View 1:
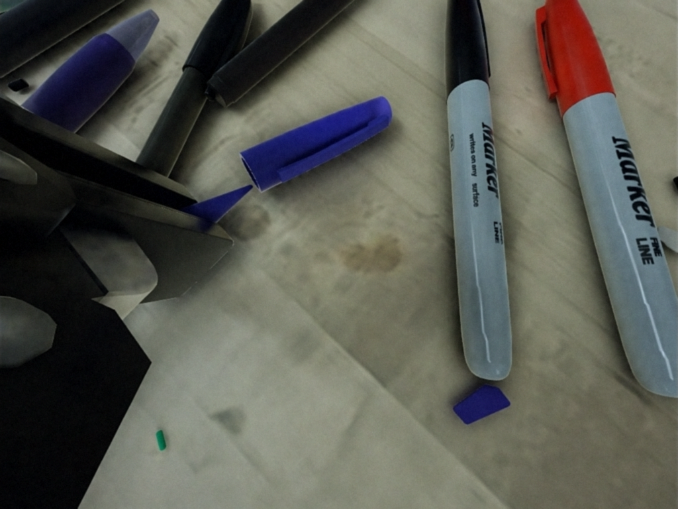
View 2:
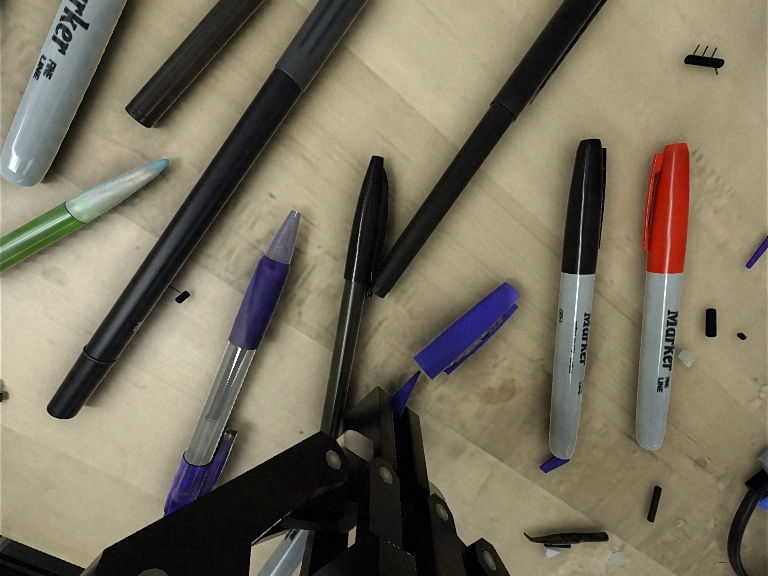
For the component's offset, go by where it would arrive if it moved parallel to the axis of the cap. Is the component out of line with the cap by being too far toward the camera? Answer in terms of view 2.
No
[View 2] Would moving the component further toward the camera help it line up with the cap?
Yes
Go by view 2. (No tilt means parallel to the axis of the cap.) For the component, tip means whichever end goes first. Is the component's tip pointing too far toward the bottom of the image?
No
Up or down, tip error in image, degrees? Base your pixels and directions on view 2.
Up 13°
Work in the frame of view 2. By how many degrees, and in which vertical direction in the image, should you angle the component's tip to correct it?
13° down
